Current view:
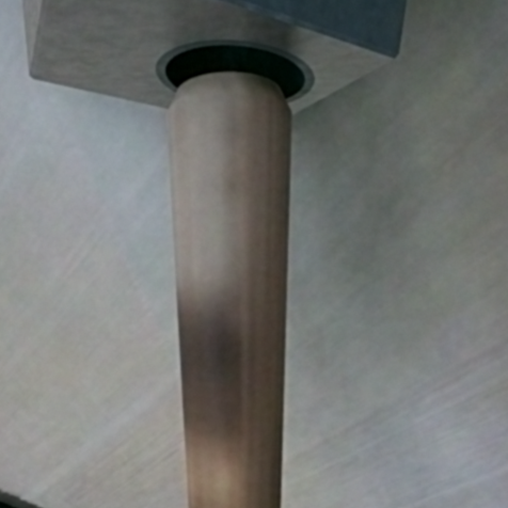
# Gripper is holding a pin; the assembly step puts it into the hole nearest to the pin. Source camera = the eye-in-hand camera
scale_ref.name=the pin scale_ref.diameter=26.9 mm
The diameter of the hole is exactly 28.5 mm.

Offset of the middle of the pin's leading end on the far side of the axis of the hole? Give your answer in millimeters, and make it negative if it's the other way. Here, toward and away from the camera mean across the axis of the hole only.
2.9

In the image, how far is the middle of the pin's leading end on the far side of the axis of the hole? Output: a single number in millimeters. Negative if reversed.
2.9

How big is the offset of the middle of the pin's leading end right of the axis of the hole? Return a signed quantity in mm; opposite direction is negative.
-1.2

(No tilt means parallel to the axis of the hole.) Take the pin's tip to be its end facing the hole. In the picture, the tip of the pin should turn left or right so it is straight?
right

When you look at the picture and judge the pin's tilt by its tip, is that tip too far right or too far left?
The tip is too far left.

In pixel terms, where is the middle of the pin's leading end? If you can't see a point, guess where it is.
[229, 94]

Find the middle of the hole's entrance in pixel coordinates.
[235, 79]

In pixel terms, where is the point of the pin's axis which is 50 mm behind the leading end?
[232, 340]

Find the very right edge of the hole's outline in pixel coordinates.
[304, 84]

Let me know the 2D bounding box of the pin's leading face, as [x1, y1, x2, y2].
[172, 69, 285, 114]

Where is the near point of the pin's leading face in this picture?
[229, 69]

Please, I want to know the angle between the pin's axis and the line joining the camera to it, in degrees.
72°

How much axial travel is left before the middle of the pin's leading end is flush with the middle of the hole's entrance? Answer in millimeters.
1.7 mm

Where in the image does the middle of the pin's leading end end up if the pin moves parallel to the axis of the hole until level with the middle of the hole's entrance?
[229, 84]

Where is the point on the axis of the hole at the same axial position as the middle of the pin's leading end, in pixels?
[234, 89]
